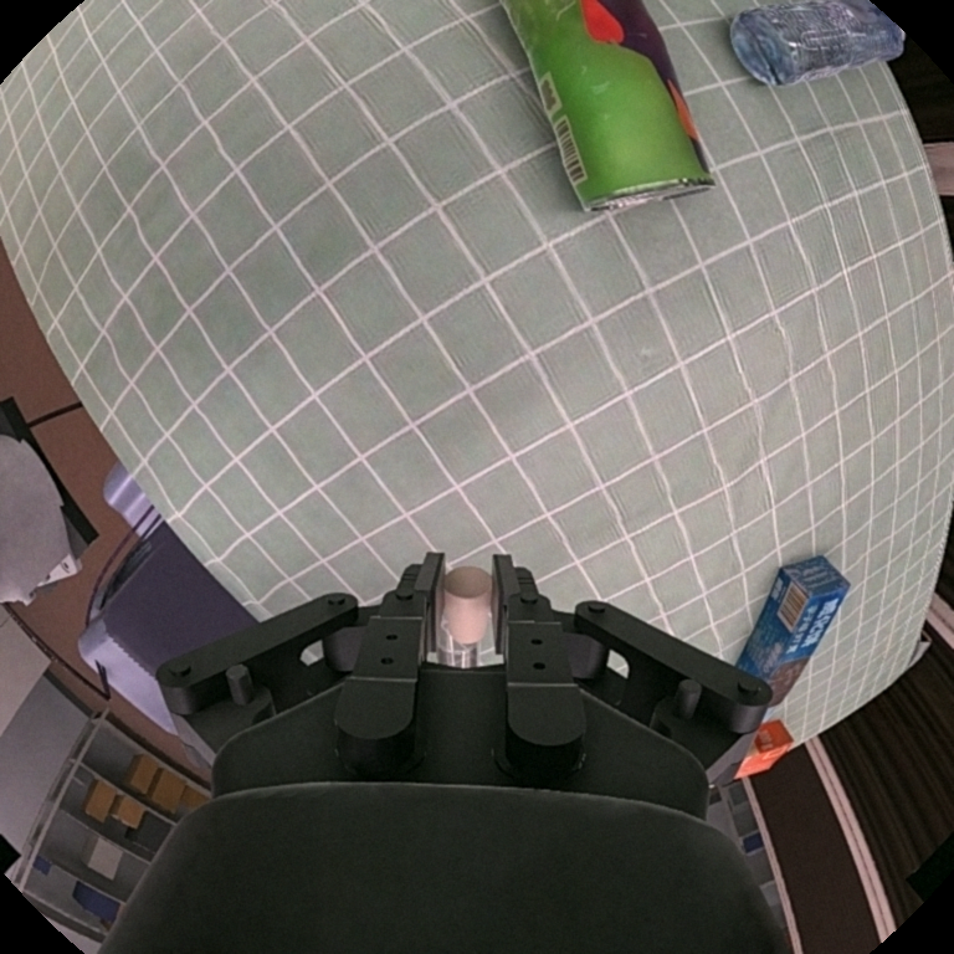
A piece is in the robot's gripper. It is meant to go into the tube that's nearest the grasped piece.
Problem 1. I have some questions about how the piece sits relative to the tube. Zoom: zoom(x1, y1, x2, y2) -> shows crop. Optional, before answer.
zoom(410, 550, 540, 680)
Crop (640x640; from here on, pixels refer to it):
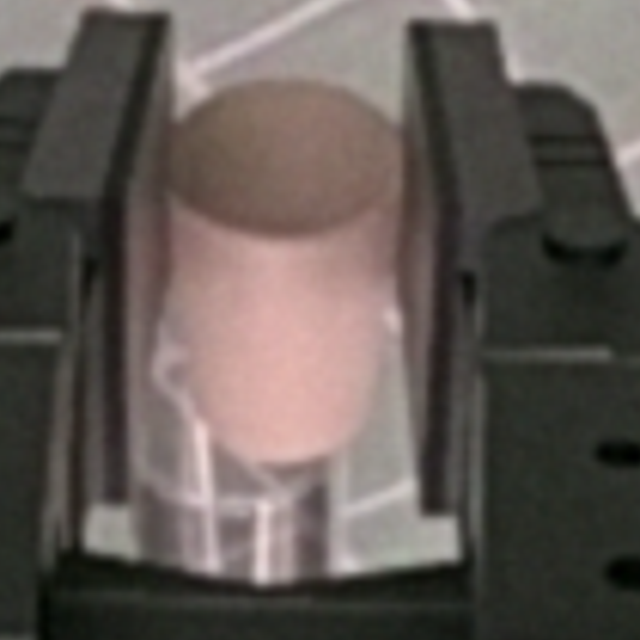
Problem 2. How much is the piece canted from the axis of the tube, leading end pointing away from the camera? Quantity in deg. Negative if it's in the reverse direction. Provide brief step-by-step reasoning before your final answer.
If it were straight, the piece would be seen about 42° from end-on
It's seen about 42° from end-on
Its tail end leans 42 - 42 = 0°
Final answer: 0
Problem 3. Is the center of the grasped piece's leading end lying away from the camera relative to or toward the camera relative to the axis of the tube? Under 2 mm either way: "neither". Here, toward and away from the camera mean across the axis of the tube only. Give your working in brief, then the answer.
Leading end at (281, 396), tube at (231, 416)
Gap along the axis ≈ 0.7 mm
Pushed straight in, it lands at (281, 402)
Its miss has a component of 13.2 px away from the camera
Scale that way ≈ 8.81 px/mm
Offset = 13.2 / 8.81 = 1.5 mm
Final answer: neither
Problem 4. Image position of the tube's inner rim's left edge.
(128, 416)
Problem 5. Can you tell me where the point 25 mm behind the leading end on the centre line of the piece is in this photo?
(285, 180)
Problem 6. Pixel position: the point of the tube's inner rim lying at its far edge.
(231, 342)
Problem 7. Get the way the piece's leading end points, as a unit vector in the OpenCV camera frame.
[-0.03, 0.88, 0.47]
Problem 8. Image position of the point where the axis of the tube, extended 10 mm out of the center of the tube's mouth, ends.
(229, 335)
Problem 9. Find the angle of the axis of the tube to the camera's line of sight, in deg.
41°
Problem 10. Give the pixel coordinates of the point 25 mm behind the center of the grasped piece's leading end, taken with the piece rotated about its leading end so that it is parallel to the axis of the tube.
(280, 180)
